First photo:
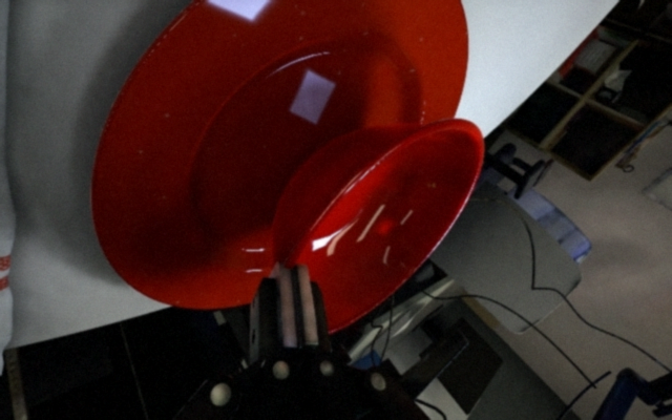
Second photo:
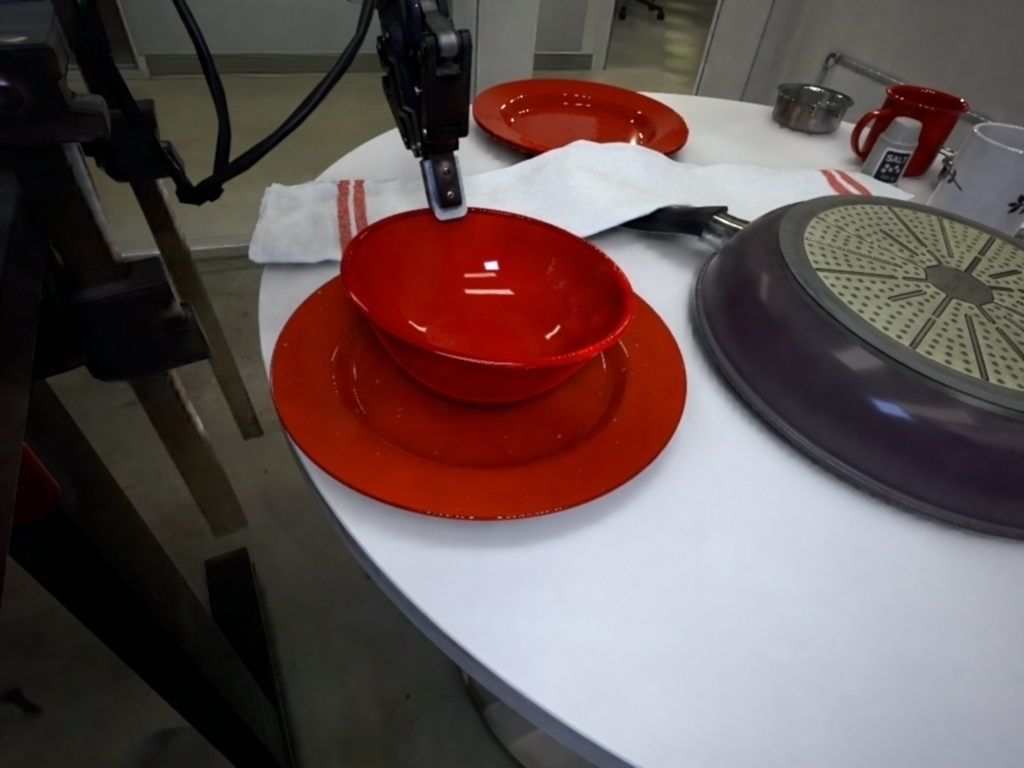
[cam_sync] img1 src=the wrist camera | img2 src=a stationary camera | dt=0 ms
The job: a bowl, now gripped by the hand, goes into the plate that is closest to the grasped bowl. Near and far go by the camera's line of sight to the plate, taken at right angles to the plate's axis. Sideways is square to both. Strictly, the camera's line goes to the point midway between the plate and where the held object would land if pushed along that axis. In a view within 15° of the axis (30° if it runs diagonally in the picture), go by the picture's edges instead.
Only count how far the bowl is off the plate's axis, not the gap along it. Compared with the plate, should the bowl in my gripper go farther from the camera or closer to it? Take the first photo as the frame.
It should go closer to the camera.
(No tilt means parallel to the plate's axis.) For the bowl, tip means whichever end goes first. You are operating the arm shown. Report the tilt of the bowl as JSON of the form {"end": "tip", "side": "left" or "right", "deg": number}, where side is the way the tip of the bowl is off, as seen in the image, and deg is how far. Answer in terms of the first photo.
{"end": "tip", "side": "left", "deg": 4}
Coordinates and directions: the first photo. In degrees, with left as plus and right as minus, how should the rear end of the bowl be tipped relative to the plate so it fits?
+4°
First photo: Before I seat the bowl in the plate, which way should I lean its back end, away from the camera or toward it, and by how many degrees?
Away from the camera, by 4 degrees.
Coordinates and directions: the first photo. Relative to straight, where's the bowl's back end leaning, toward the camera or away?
It's leaning toward the camera.
